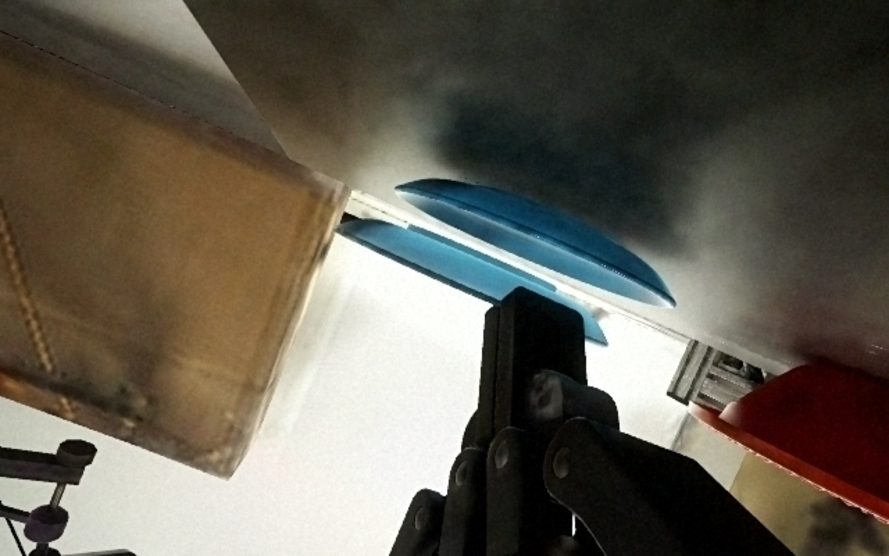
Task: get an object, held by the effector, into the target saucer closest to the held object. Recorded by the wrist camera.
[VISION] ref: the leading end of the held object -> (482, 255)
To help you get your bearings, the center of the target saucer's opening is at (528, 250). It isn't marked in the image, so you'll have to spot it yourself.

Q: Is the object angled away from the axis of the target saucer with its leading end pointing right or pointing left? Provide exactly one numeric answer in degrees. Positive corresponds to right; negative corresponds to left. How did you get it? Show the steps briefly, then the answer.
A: Leading end at (482, 255)
10 mm back along its center line: (470, 282)
If it were straight, that would be at (470, 282)
The difference has a component of 0.0 px right
At about 2.94 px/mm, that's 0.0 / 2.94 = 0.0 mm
Its back end leans asin(0.0 / 10) = 0° that way
Answer: 0

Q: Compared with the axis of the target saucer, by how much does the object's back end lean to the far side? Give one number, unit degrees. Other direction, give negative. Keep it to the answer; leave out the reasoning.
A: 0

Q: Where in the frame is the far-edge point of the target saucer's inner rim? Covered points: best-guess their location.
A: (521, 256)

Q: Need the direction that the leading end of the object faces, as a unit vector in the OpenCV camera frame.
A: [0.39, -0.92, -0.03]

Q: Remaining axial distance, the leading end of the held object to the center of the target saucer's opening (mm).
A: 7.8 mm

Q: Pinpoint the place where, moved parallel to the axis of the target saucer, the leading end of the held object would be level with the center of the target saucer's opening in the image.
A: (491, 234)

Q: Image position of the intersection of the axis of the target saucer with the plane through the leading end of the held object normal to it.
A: (519, 271)
